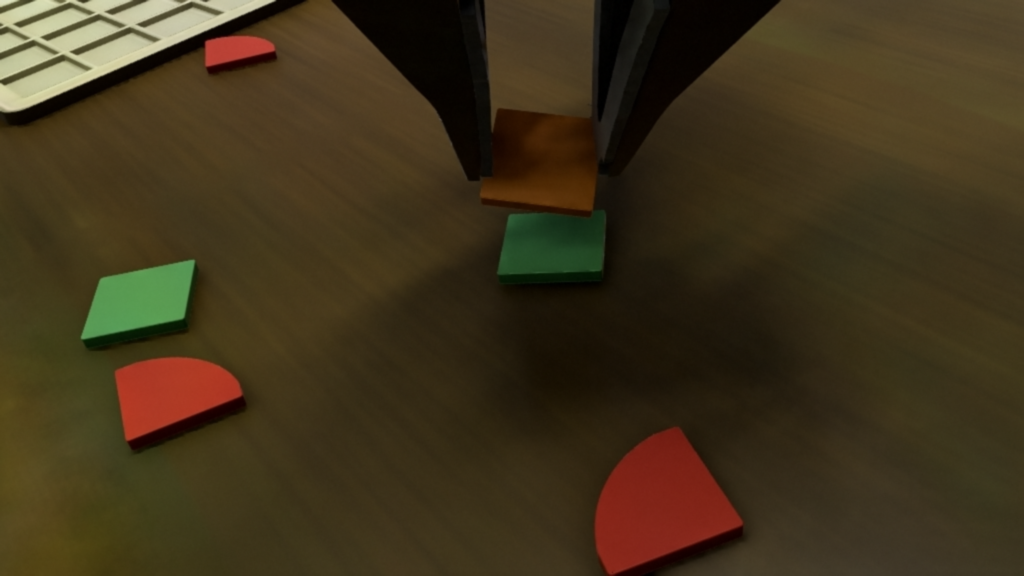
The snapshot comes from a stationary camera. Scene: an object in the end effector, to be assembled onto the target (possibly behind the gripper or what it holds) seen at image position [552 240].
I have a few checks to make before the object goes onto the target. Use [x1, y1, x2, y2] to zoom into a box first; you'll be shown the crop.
[410, 40, 690, 320]
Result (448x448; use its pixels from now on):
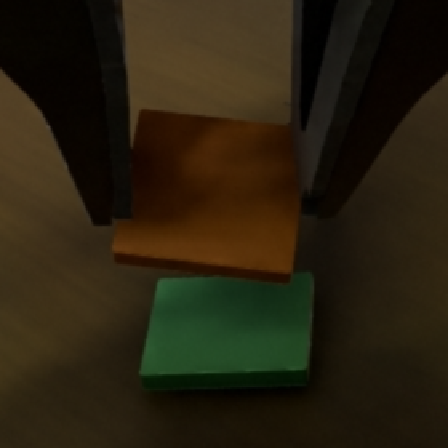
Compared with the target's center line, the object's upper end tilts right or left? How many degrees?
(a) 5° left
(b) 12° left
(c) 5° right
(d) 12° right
c
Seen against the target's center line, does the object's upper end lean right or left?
Right
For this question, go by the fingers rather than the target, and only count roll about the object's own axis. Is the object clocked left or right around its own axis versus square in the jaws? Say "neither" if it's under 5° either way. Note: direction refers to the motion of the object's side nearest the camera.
Left
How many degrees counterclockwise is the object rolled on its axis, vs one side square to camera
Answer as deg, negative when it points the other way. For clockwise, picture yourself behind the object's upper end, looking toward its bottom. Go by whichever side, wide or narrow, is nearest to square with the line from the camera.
-6
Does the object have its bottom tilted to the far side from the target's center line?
Yes
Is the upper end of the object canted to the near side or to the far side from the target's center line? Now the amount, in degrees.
Near side, 25°
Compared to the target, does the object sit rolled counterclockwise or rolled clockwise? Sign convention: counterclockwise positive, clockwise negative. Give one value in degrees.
-4
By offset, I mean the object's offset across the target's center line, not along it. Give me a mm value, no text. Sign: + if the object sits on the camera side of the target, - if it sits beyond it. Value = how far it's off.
3
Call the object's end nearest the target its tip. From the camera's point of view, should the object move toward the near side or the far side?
Toward the far side.
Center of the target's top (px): (228, 321)
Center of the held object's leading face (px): (212, 201)
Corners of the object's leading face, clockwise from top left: (140, 121), (309, 141), (290, 286), (112, 264)
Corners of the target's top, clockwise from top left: (157, 278), (313, 271), (307, 368), (138, 374)
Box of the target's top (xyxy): [138, 271, 313, 374]
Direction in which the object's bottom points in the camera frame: [0.01, 0.46, 0.89]
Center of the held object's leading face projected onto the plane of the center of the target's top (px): (229, 332)
